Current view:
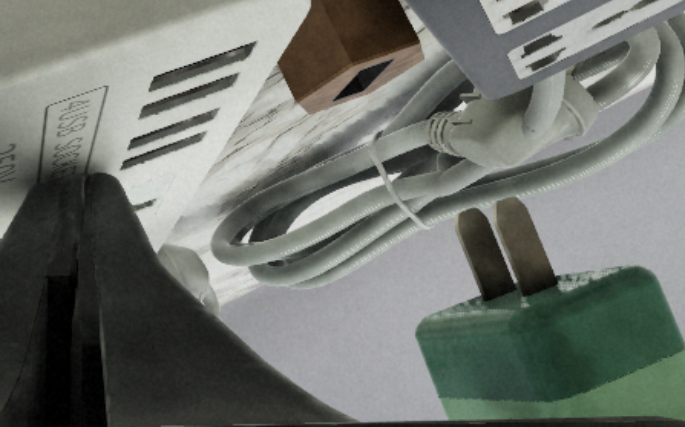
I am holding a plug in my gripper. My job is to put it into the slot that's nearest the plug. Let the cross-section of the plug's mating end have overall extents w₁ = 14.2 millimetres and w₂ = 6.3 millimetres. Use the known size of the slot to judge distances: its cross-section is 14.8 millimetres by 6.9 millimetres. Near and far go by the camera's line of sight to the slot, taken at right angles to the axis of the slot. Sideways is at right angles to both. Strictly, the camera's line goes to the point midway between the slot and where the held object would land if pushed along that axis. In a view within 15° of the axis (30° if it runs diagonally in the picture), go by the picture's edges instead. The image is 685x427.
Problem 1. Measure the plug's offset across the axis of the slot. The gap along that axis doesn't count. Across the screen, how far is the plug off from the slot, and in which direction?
9 mm to the right
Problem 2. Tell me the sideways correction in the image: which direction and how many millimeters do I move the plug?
Left, 9 mm
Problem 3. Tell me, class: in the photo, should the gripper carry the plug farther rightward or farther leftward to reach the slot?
It should carry it farther leftward.
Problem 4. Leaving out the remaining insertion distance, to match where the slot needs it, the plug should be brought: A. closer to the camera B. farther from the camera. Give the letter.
A
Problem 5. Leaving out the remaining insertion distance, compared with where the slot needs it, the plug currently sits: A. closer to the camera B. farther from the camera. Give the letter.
B
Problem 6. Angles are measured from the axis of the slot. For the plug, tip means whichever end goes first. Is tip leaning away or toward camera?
toward
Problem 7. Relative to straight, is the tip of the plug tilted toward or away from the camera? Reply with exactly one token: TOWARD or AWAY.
TOWARD
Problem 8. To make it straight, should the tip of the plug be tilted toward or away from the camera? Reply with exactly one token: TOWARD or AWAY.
AWAY
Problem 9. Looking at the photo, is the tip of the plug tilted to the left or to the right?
To the right.
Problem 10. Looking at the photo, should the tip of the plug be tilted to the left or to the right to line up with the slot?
To the left.
